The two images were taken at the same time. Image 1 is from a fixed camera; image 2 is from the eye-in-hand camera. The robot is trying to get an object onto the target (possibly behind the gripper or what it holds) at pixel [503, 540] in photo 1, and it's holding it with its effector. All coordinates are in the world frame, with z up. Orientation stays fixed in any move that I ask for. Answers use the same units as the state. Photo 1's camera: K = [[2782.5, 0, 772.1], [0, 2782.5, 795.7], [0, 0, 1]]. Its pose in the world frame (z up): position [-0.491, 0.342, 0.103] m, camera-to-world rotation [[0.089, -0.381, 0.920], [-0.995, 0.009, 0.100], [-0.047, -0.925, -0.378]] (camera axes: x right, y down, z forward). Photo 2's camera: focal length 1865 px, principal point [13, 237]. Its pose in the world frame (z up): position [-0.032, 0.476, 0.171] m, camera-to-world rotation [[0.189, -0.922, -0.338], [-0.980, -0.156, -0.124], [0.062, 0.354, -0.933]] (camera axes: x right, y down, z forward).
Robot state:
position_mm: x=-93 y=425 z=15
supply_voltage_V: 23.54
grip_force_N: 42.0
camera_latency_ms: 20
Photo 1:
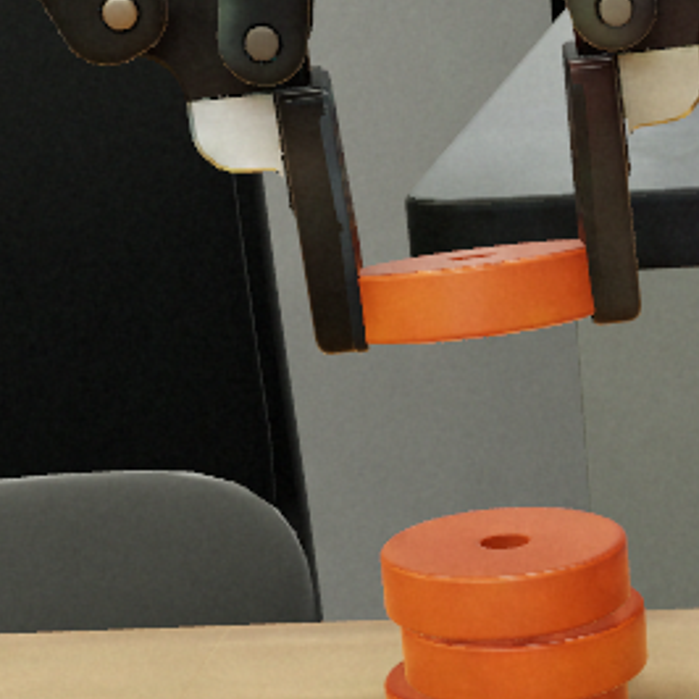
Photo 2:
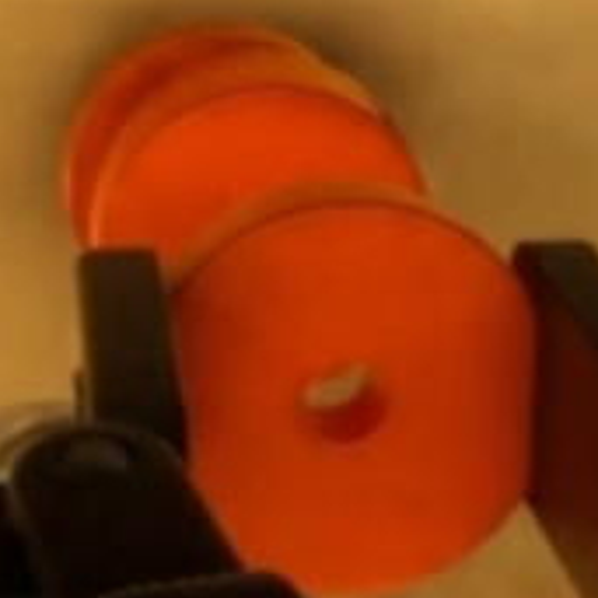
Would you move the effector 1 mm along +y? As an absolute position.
x=-93 y=426 z=15
